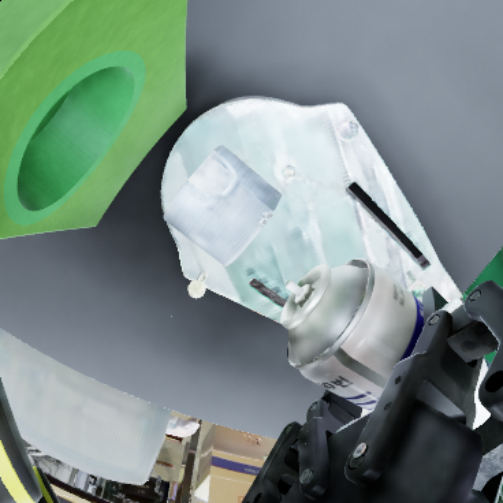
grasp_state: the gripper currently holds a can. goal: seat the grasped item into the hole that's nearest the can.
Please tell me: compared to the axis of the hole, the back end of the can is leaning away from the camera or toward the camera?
toward
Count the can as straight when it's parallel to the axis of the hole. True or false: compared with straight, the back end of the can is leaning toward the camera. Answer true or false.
true
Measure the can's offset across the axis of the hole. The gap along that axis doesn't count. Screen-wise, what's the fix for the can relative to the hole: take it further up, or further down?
Take it further down on the screen.
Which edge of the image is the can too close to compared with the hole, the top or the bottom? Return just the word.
top
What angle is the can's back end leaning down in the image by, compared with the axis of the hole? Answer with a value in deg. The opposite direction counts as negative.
-1
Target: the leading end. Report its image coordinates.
[287, 283]
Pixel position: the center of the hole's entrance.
[77, 140]
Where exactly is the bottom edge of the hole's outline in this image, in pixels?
[32, 211]
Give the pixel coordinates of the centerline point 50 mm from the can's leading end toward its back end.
[371, 341]
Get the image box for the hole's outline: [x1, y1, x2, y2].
[17, 66, 134, 211]
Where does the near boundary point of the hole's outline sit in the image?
[45, 115]
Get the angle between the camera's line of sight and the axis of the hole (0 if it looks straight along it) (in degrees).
64°
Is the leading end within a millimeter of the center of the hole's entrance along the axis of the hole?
no
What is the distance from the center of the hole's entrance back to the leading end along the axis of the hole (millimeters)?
108 mm
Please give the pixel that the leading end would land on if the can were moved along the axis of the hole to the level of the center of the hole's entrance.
[88, 125]
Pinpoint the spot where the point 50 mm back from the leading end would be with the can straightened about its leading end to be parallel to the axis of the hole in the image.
[363, 338]
